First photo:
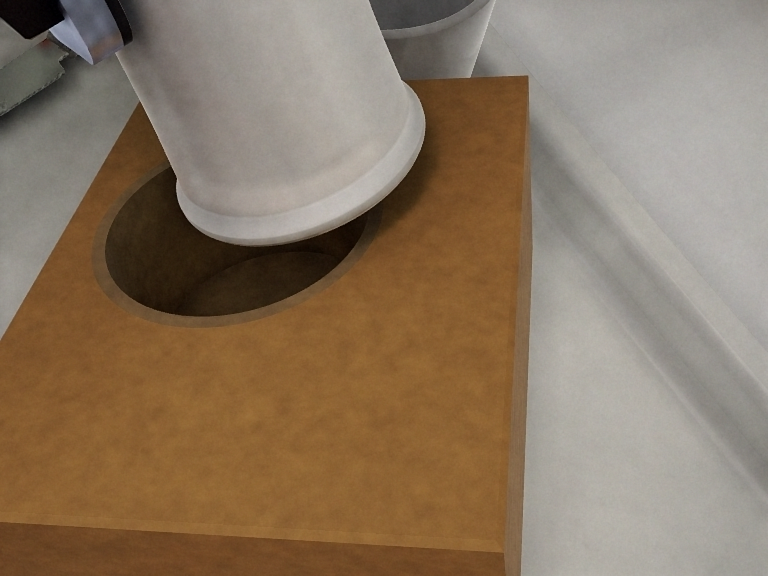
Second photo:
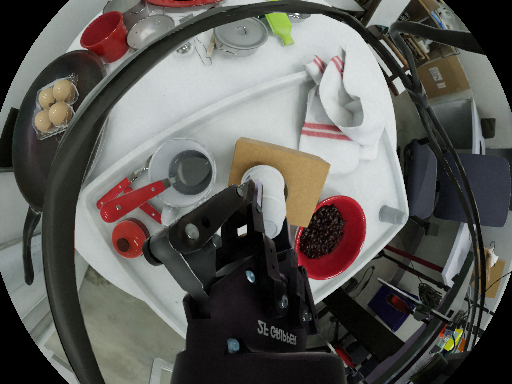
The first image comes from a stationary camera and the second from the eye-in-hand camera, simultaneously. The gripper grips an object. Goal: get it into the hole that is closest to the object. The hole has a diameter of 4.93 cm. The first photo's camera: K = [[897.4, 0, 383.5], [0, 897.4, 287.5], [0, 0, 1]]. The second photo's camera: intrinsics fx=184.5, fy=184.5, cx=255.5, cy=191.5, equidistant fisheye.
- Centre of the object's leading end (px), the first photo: (301, 156)
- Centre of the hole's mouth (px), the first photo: (237, 218)
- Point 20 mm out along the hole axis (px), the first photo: (207, 128)
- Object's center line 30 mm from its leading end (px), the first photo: (237, 10)
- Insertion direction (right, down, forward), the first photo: [0.13, 0.71, 0.70]
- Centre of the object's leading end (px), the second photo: (262, 184)
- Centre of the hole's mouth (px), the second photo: (266, 193)
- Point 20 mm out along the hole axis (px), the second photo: (267, 200)
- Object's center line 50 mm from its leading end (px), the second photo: (263, 212)
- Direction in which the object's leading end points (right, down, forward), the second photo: [0.01, -0.51, 0.86]
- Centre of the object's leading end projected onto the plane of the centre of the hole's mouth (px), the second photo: (262, 182)
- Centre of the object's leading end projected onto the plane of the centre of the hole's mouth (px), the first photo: (310, 191)
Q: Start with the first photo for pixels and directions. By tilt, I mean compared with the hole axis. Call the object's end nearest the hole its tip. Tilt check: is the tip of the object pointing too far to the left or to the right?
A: right
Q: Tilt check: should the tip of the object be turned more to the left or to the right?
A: left
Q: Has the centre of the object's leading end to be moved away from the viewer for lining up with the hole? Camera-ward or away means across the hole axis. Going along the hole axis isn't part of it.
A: No
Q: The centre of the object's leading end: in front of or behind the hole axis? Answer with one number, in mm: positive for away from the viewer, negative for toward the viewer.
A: +2.3
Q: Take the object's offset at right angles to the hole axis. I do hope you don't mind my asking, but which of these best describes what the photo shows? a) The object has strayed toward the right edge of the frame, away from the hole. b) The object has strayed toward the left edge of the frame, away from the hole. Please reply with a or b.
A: a
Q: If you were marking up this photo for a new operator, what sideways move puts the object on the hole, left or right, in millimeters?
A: Left, 14.4 mm
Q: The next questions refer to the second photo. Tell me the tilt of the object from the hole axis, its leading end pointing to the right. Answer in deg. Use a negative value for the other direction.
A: -0.1
